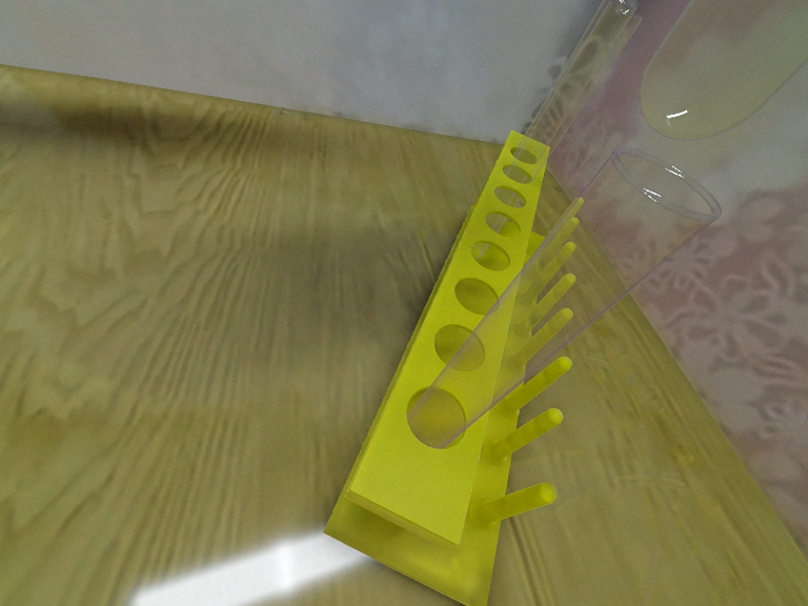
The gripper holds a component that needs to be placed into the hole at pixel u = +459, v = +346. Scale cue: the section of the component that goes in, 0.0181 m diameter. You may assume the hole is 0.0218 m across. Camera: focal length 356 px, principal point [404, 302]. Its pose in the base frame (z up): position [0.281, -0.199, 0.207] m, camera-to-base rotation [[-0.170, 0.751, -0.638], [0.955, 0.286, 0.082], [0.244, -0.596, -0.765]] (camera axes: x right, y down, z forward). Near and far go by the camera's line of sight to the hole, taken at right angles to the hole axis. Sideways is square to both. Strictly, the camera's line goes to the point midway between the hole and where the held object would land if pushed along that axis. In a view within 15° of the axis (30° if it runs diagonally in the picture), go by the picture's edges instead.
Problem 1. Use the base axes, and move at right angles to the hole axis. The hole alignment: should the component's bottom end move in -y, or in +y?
-y
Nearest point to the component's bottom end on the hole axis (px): [635, 104]
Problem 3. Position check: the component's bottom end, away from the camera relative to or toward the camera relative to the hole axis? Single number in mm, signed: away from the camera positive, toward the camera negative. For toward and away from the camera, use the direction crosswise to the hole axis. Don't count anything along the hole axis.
-9
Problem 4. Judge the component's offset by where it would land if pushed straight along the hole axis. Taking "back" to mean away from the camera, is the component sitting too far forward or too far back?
too far forward
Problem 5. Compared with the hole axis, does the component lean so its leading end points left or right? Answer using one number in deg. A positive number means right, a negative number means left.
-0.3
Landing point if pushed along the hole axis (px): [462, 371]
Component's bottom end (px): [660, 132]
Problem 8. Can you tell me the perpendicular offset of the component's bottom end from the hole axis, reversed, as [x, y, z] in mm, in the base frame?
[-11.1, -2.0, 0.0]
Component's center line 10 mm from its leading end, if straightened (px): [710, 72]
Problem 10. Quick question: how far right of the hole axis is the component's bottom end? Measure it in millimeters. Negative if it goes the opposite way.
+7
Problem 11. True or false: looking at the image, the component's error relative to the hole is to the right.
True
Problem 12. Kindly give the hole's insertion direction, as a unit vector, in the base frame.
[0.00, 0.00, -1.00]
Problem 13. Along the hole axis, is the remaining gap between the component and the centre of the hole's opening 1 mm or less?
No
